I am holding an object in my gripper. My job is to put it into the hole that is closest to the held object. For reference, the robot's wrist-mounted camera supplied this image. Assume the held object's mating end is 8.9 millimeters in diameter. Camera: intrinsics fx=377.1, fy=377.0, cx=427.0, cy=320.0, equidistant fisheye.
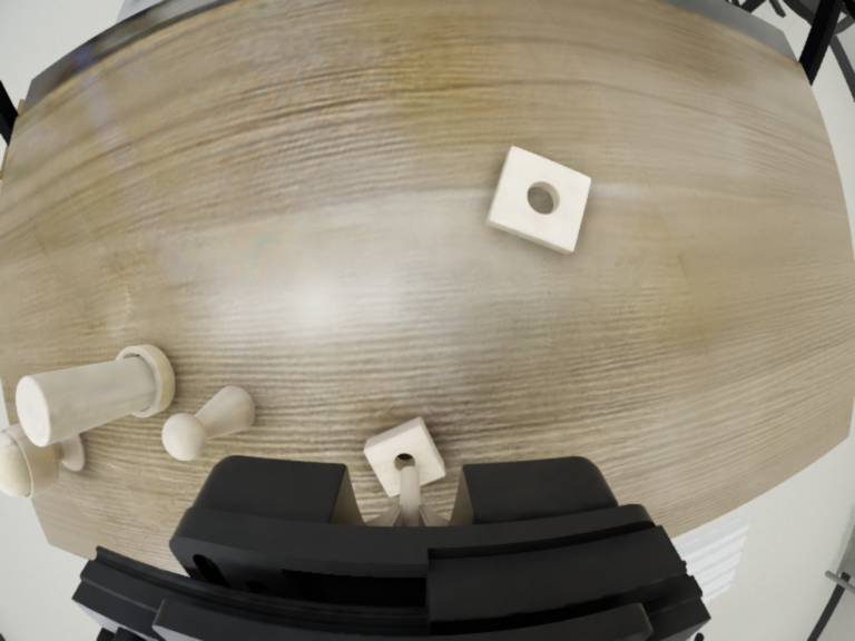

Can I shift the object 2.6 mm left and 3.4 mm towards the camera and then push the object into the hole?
Not yet. Swing the object's tail end 21° towards the camera, pivoting on its leading end. Then make that move, and push it straight in.
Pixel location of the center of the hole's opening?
x=404, y=463
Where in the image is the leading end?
x=409, y=471
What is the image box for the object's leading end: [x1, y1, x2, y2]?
[400, 465, 419, 478]
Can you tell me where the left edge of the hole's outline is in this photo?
x=394, y=462
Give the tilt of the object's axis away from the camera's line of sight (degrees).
46
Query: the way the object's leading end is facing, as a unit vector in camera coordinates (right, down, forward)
[-0.03, -0.39, 0.92]
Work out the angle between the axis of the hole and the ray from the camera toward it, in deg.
23
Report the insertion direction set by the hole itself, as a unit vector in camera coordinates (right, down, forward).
[-0.04, -0.03, 1.00]
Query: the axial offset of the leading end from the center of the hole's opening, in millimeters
2.4
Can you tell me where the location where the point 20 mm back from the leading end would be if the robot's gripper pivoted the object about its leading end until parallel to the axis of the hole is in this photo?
x=409, y=491
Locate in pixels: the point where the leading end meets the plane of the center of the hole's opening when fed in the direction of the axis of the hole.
x=410, y=469
